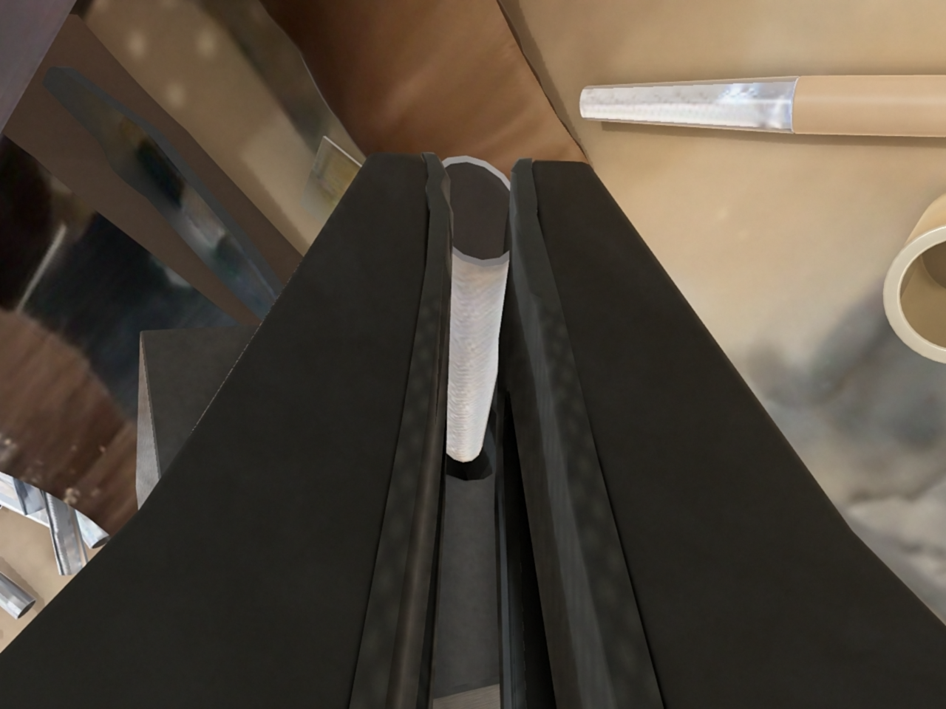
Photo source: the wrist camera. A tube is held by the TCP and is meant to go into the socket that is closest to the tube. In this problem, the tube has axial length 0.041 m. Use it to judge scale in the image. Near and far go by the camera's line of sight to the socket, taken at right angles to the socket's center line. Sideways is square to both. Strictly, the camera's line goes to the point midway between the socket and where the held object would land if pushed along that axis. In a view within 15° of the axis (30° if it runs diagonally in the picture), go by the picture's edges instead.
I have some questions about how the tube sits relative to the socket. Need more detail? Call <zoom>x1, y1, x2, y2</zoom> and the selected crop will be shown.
<zoom>240, 150, 680, 590</zoom>
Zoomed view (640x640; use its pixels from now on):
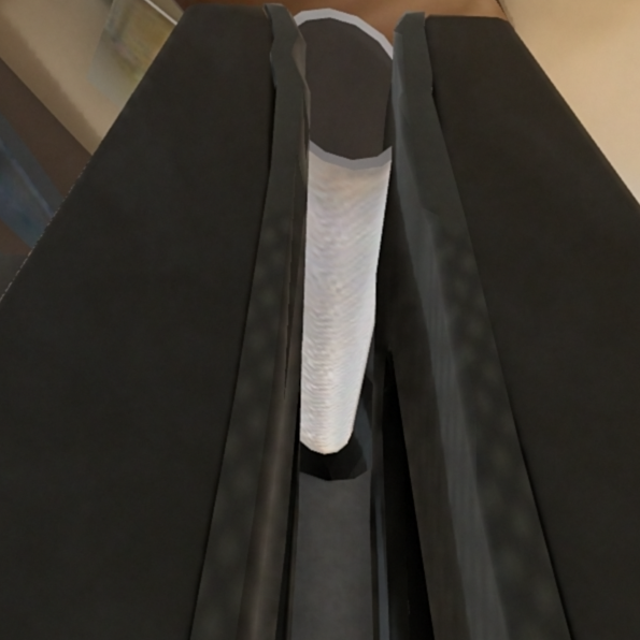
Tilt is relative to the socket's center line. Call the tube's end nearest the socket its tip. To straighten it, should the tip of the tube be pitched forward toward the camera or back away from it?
The tip should be pitched forward toward the camera.
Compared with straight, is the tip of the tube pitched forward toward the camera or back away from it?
The tip is pitched back away from the camera.
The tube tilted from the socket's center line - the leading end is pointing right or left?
right
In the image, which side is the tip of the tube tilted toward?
Right
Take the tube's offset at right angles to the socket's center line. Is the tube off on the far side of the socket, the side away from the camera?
No
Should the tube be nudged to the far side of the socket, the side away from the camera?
Yes
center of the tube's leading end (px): [319, 412]
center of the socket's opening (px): [316, 406]
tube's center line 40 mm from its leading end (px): [339, 99]
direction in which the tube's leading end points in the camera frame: [-0.04, 0.42, 0.91]
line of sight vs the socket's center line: 36 deg
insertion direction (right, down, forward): [-0.30, 0.58, 0.76]
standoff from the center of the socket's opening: 2.3 mm
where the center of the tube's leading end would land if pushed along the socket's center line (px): [310, 429]
